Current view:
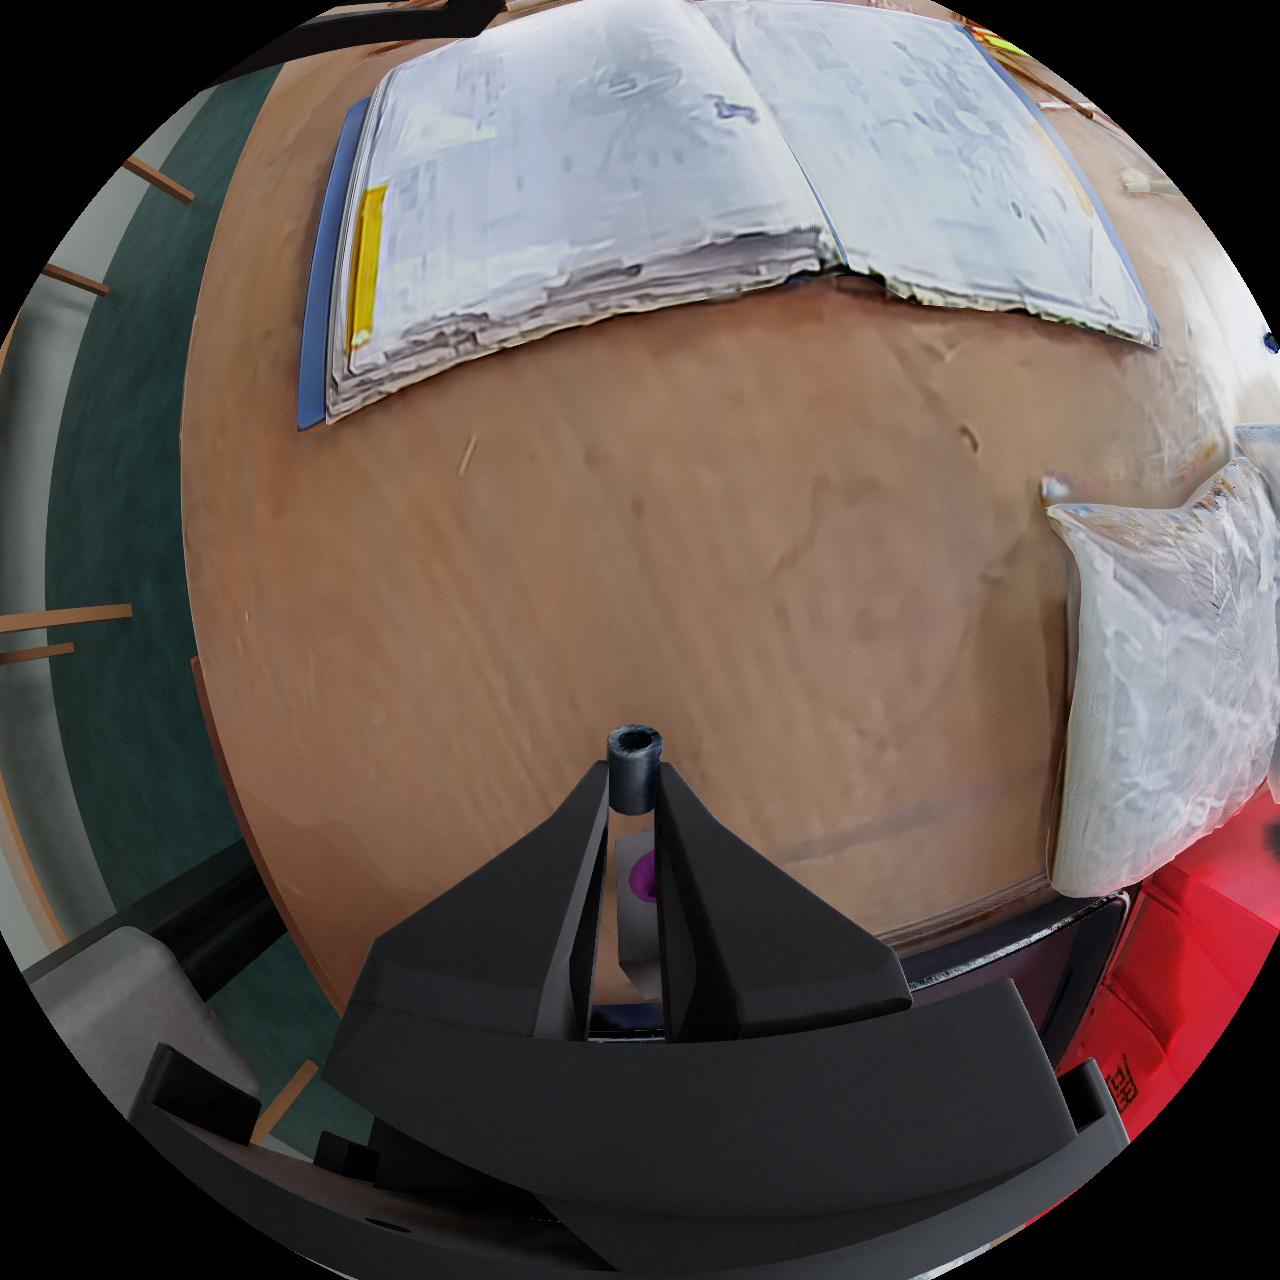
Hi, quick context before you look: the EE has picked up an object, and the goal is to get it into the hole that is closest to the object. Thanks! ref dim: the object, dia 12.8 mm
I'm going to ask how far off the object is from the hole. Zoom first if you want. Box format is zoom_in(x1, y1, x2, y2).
zoom_in(510, 690, 750, 930)
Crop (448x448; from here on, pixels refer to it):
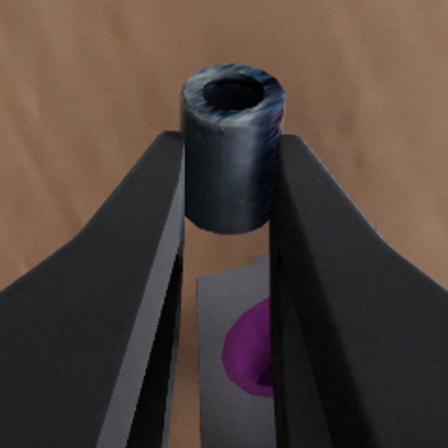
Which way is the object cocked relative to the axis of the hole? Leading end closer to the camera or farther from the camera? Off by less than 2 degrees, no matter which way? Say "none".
farther
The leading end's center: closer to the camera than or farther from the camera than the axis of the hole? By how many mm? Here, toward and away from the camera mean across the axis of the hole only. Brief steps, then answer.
Leading end at x=228, y=203, hole at x=288, y=342
Gap along the axis ≈ 22.9 mm
Pushed straight in, it lands at x=274, y=312
Its miss has a component of 32.7 px farther from the camera
Scale that way ≈ 5.0 px/mm
Offset = 32.7 / 5.0 = 6.5 mm
Answer: 6.5 mm farther
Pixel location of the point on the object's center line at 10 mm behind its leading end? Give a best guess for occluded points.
x=230, y=145
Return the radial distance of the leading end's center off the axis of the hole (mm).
6.6
